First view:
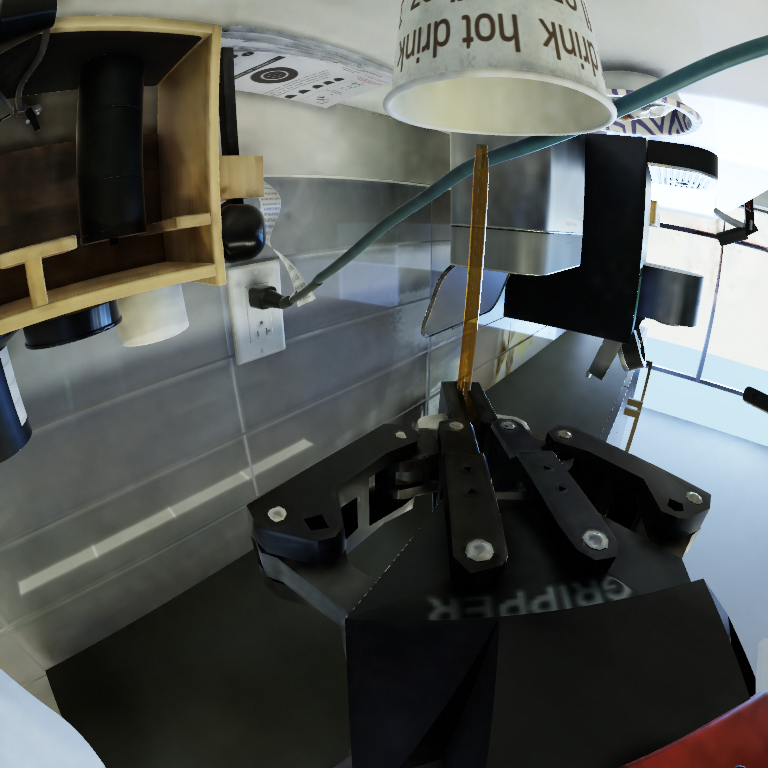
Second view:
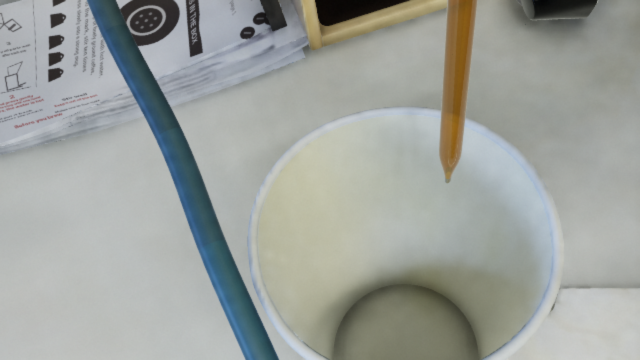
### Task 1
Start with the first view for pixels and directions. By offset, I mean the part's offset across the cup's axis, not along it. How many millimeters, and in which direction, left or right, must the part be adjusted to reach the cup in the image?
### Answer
6.8 mm, right
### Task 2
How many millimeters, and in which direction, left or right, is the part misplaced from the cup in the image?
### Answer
6.8 mm, left
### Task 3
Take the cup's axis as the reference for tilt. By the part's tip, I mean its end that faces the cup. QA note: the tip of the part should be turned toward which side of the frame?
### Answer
Left
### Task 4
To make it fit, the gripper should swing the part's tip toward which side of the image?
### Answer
Left
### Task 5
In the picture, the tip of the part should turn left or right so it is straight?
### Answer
left
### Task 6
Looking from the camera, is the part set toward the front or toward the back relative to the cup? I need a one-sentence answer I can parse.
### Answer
It is set toward the front.
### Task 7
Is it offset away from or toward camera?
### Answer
Toward
